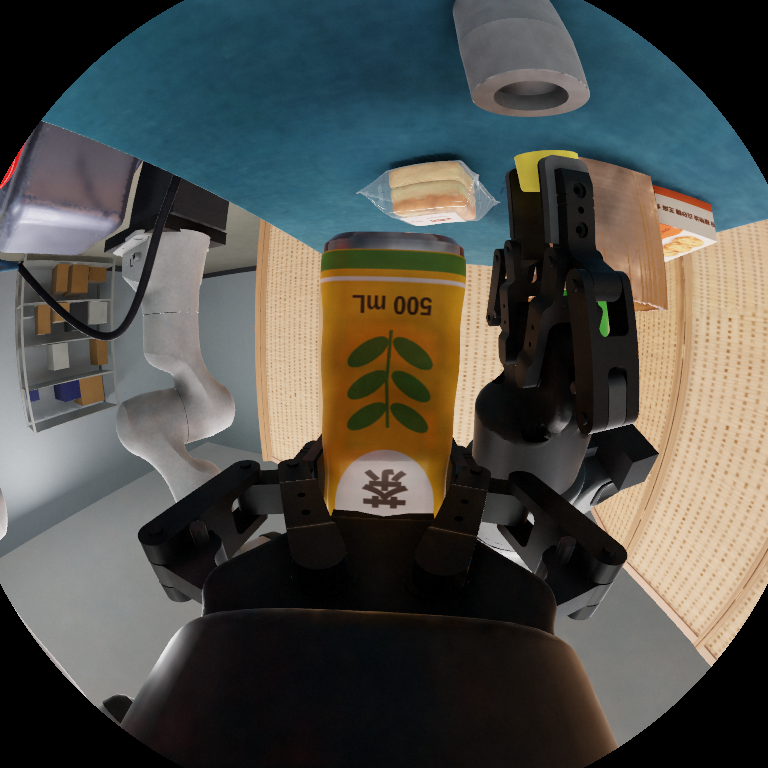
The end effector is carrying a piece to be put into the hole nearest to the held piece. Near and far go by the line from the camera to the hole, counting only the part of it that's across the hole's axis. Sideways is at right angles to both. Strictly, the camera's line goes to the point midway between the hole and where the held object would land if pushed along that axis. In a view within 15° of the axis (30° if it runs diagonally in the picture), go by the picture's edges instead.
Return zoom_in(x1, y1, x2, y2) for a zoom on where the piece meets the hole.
zoom_in(460, 80, 600, 220)
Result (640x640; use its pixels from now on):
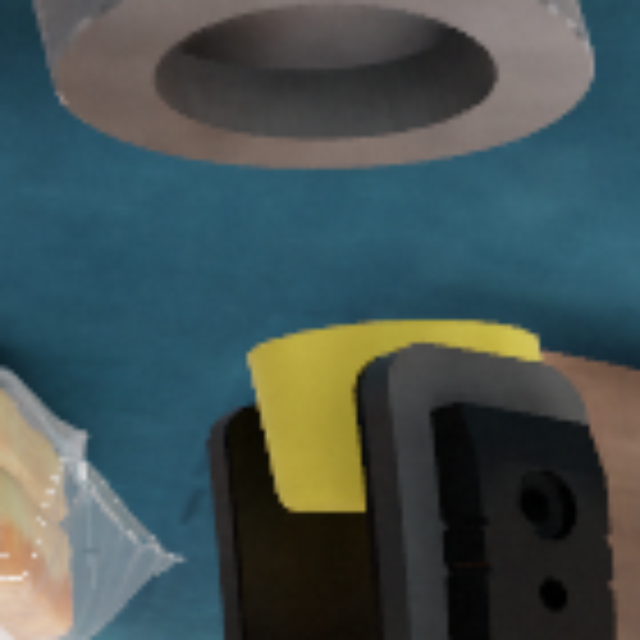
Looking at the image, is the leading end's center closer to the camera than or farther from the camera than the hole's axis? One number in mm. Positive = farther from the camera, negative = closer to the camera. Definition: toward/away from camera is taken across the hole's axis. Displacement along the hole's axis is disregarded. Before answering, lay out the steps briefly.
Leading end at (392, 345), hole at (326, 78)
Gap along the axis ≈ 32.0 mm
Pushed straight in, it lands at (338, 80)
Its miss has a component of 3.3 px farther from the camera
Scale that way ≈ 3.74 px/mm
Offset = 3.3 / 3.74 = 0.9 mm
Answer: 0.9
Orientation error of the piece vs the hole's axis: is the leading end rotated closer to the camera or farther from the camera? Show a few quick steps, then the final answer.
If it were straight, the piece would be seen about 75° from end-on
It's seen about 81° from end-on
Its rear end leans 81 - 75 = 6° farther from the camera, so its leading end points closer to the camera
Answer: closer
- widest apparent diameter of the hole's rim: 344 px
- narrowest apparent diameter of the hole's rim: 136 px
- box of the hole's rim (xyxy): [153, 3, 497, 139]
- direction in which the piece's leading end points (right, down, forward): [-0.23, -0.84, -0.49]
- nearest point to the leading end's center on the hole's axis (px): (380, 343)
